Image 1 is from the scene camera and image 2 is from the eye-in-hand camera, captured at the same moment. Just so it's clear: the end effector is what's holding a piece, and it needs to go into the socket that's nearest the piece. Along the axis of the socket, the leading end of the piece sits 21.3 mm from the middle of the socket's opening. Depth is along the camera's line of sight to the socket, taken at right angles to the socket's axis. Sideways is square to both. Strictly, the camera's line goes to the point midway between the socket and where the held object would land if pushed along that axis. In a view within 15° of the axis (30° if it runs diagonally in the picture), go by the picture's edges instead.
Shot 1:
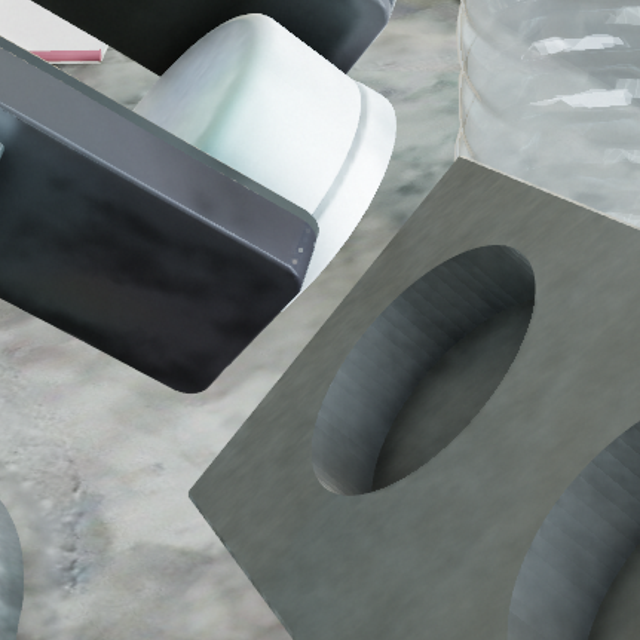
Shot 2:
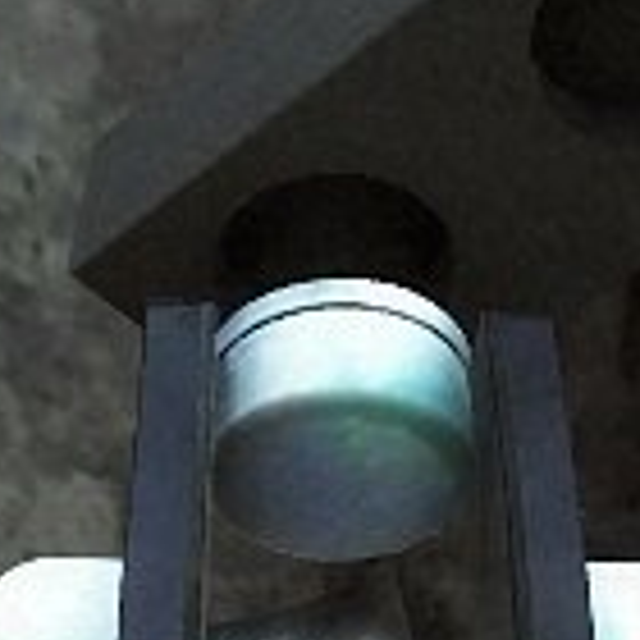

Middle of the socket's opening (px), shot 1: (417, 368)
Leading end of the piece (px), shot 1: (284, 223)
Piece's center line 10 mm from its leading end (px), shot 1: (203, 158)
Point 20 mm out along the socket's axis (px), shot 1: (271, 248)
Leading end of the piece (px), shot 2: (338, 378)
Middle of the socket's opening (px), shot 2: (334, 270)
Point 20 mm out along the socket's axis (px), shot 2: (340, 389)
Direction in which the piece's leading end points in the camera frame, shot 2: [-0.06, -0.51, 0.86]
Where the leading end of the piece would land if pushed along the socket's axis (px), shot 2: (332, 251)
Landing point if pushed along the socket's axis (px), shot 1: (441, 353)
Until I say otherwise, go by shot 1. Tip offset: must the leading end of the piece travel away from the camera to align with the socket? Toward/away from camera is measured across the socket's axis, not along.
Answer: Yes
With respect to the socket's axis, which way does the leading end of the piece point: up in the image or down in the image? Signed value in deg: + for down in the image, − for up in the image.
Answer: -1
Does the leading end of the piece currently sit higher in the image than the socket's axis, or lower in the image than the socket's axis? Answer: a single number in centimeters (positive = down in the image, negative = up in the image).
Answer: -0.26
